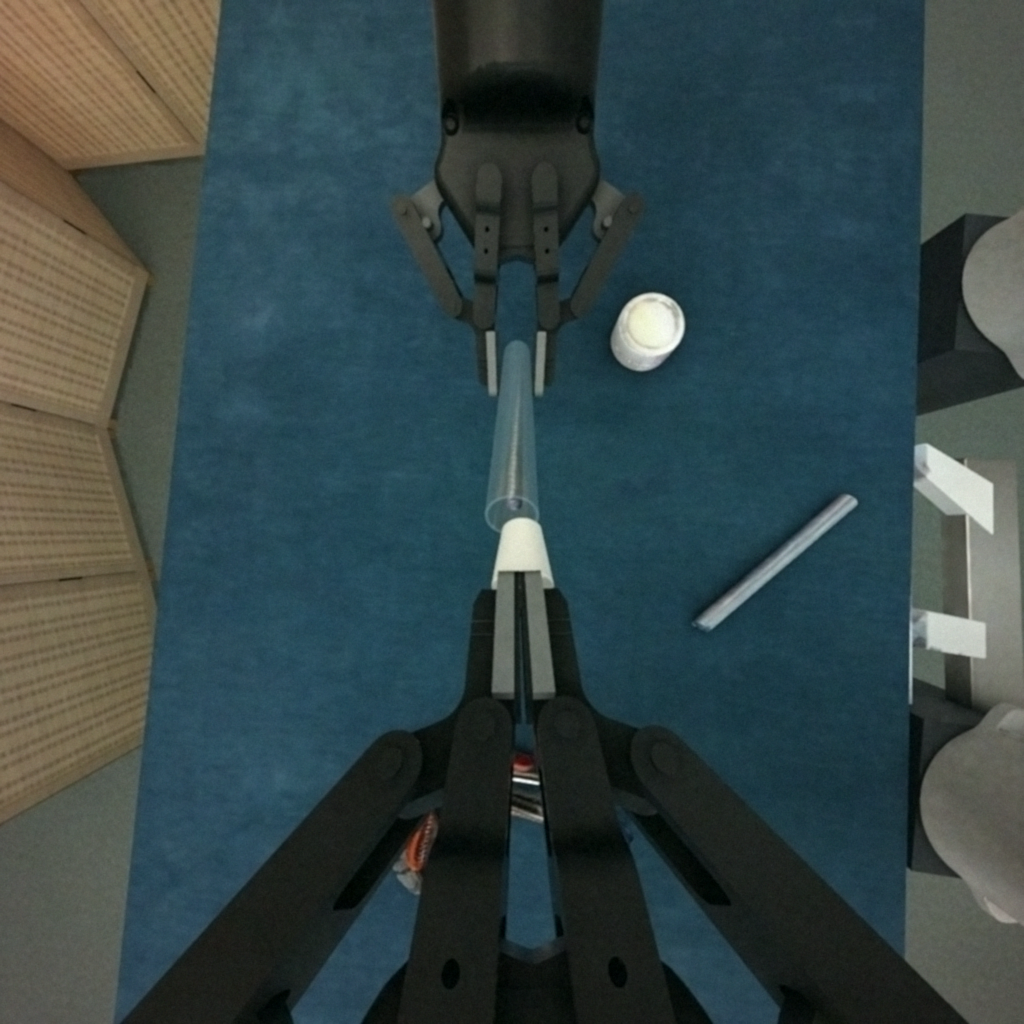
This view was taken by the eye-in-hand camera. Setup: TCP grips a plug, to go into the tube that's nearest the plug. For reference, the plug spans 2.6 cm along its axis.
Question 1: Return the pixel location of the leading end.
(521,530)

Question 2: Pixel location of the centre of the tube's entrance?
(511,516)

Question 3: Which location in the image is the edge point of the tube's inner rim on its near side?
(511,498)

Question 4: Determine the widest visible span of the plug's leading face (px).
39 px

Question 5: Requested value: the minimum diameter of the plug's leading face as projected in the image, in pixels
26 px

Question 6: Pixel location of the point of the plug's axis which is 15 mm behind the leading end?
(522,561)

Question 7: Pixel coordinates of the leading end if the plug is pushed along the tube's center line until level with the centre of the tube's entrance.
(521,524)

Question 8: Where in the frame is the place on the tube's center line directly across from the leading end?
(511,522)

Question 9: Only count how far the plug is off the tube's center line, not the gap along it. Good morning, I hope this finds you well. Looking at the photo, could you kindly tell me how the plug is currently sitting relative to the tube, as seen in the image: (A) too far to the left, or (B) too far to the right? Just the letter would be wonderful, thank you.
B

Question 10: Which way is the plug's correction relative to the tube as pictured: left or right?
Left

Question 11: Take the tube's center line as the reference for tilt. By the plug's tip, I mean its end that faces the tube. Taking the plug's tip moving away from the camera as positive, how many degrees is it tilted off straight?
-4°

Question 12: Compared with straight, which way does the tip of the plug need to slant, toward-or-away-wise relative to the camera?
Away from the camera

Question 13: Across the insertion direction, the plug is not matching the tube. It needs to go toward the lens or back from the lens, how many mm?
Toward the lens, 4.2 mm.

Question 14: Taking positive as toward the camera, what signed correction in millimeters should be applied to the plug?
+4.2 mm
